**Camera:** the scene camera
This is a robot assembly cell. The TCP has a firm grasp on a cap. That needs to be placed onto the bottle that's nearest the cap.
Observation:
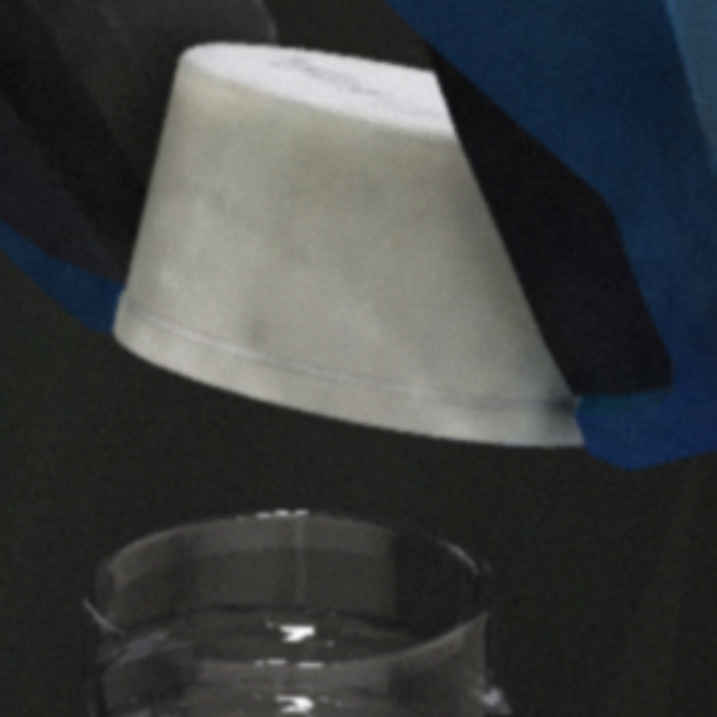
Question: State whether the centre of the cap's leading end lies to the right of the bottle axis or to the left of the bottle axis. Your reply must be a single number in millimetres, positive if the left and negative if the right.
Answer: -6.0

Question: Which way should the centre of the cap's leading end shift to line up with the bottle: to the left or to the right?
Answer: Left

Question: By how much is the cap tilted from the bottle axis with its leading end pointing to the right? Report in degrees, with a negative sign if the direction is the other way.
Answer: -12

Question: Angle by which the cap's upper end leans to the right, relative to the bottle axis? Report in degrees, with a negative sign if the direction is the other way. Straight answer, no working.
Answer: 12

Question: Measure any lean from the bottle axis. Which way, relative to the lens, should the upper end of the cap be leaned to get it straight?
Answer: Toward the lens

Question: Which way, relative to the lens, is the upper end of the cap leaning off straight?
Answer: Away from the lens

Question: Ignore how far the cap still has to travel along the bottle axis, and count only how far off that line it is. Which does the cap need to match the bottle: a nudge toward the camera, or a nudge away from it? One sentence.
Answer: It needs a nudge toward the camera.

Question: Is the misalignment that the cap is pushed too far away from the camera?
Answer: Yes
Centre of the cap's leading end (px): (362, 381)
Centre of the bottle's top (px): (288, 582)
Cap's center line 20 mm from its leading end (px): (411, 138)
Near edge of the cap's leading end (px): (374, 427)
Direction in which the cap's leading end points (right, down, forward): [-0.20, 0.95, 0.22]
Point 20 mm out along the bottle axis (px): (286, 349)
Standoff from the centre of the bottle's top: 15.7 mm
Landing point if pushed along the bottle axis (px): (363, 562)
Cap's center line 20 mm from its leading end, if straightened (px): (361, 144)
